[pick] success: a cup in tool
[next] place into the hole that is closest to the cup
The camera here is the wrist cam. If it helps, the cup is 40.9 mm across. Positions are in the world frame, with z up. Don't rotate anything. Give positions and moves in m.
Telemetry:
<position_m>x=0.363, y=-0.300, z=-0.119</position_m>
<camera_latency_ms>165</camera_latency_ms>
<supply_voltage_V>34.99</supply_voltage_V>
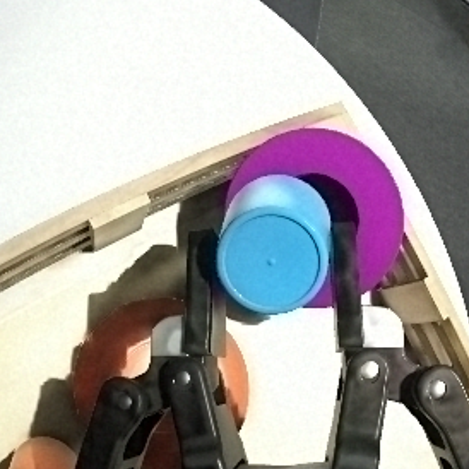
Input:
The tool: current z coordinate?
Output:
-0.119
